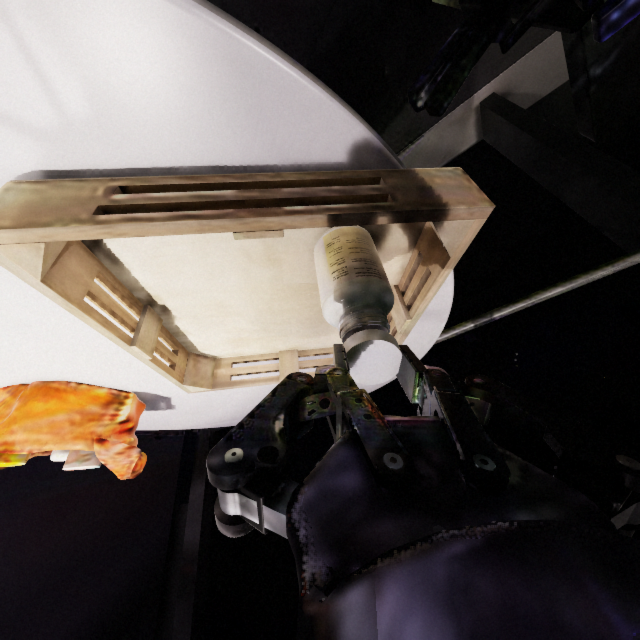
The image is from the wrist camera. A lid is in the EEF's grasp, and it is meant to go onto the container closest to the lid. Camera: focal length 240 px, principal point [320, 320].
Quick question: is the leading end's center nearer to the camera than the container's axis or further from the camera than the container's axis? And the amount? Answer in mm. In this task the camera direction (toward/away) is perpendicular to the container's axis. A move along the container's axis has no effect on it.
0.3 mm further

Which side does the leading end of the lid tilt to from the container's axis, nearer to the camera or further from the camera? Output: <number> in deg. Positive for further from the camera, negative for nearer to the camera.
26

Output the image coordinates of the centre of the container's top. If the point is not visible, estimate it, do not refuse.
[365, 336]

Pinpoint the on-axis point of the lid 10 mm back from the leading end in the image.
[372, 362]

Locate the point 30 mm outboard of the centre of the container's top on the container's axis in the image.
[375, 377]

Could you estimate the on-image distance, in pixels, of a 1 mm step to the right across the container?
1.4

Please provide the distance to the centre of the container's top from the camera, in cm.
17.5 cm

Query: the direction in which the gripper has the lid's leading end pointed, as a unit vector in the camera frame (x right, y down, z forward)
[0.01, -0.53, 0.85]

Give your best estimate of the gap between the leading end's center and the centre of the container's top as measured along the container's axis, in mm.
12.6

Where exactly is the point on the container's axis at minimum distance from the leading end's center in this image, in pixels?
[369, 352]

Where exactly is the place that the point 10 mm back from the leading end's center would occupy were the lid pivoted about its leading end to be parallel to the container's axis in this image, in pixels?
[373, 366]

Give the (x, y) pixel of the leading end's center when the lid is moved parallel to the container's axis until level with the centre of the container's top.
[365, 337]

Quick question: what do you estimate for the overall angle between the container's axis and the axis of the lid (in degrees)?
26
